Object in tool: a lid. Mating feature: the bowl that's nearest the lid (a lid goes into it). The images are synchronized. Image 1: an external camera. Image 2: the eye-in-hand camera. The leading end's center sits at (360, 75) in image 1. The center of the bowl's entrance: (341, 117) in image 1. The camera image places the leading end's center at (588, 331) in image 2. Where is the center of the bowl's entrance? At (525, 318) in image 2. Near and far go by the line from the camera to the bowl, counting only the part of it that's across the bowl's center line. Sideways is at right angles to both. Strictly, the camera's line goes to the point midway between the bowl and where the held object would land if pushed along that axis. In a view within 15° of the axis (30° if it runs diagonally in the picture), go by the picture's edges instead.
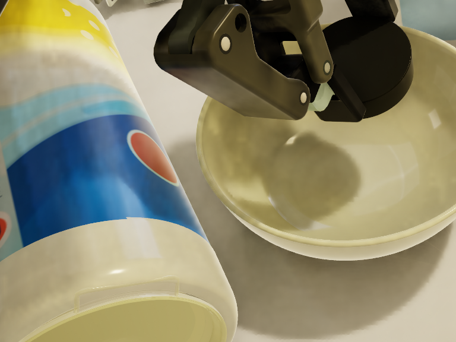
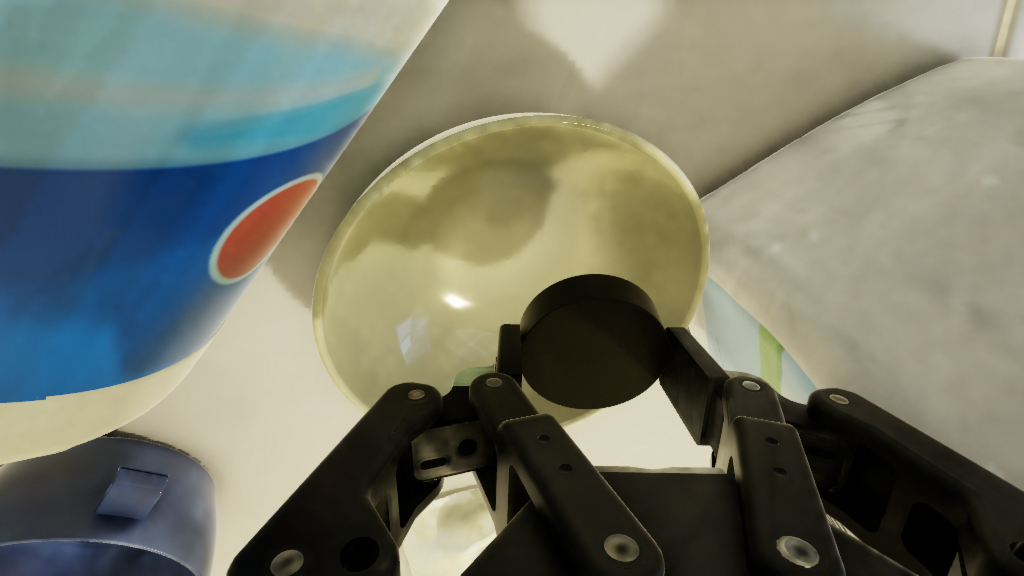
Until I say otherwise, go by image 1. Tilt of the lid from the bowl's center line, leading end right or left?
Right
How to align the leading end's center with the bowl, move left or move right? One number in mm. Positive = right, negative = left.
-9.7
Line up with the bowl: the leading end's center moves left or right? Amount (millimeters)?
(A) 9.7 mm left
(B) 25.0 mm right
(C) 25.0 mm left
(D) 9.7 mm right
A
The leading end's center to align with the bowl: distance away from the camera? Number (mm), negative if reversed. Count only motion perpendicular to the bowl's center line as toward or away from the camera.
-18.5
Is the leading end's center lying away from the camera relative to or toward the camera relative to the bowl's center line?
Away
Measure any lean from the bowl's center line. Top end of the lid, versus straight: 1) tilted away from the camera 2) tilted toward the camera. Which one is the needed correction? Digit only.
1
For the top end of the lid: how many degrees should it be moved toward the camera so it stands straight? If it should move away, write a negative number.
-12.2°
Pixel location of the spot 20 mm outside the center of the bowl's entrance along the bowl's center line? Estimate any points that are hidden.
(339, 86)
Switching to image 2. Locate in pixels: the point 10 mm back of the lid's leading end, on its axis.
(592, 350)
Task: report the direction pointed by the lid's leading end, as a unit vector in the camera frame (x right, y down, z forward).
[0.00, -0.57, 0.82]
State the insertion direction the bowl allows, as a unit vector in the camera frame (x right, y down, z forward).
[-0.23, -0.58, 0.78]
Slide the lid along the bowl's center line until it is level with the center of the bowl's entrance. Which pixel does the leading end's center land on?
(579, 315)
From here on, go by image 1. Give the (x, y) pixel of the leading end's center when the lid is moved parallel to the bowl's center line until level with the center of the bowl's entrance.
(360, 88)
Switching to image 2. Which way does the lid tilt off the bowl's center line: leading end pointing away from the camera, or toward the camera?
Away
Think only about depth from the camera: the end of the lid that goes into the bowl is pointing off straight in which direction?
Away from the camera
